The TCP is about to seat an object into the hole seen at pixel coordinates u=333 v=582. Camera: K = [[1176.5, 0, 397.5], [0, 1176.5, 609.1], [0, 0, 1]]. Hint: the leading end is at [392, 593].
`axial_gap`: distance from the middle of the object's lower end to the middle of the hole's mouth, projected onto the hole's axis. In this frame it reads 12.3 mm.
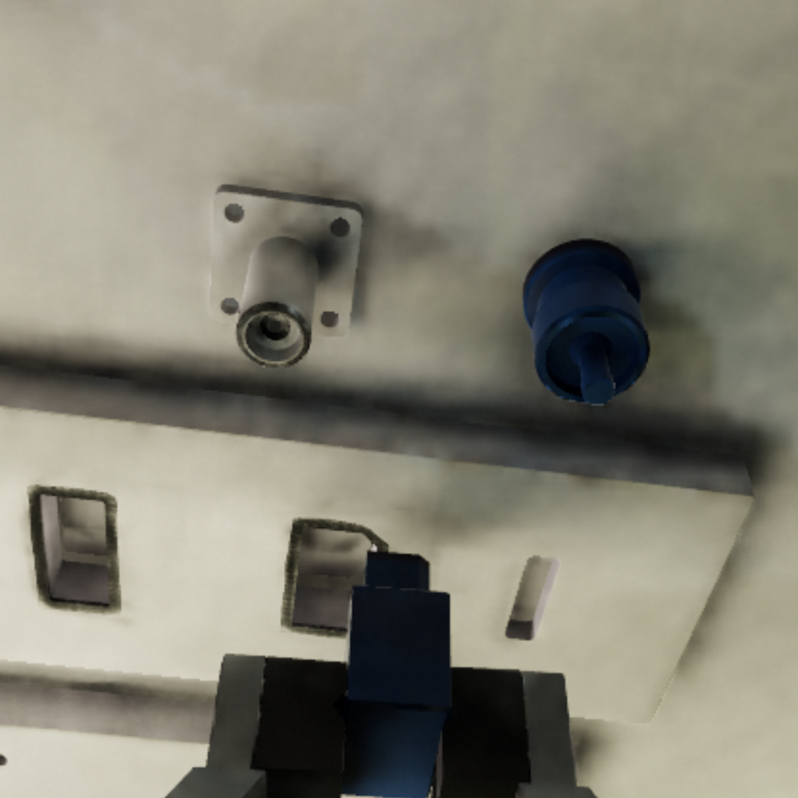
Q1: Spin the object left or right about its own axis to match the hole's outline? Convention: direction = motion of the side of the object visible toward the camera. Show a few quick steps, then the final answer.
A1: Across its leading end, its midline runs from [361, 590] to [423, 595]
Matched to the hole, that would run from [361, 590] to [423, 596]
So it's rolled about 2° left
So: Right
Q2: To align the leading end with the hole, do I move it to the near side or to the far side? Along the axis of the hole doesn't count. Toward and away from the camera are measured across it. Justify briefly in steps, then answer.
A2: Leading end at [392, 593], hole at [333, 582]
Gap along the axis ≈ 12.3 mm
Pushed straight in, it lands at [393, 530]
Its miss has a component of 54.7 px to the near side
Scale that way ≈ 5.17 px/mm
Offset = 54.7 / 5.17 = 10.6 mm
So: Far side
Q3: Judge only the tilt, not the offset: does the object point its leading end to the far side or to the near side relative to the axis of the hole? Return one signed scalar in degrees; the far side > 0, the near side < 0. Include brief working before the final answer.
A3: Leading end at [392, 593]
20 mm back along its center line: [389, 722]
If it were straight, that would be at [390, 711]
The difference has a component of 11.1 px to the far side
At about 5.3 px/mm, that's 11.1 / 5.3 = 2.1 mm
Its tail end leans asin(2.1 / 20) = 6° that way, so its leading end points to the near side
So: -6
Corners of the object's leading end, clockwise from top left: [366, 550], [431, 555], [416, 632], [357, 628]
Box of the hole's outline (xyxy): [291, 527, 376, 630]
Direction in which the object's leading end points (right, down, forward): [0.02, -0.78, 0.62]
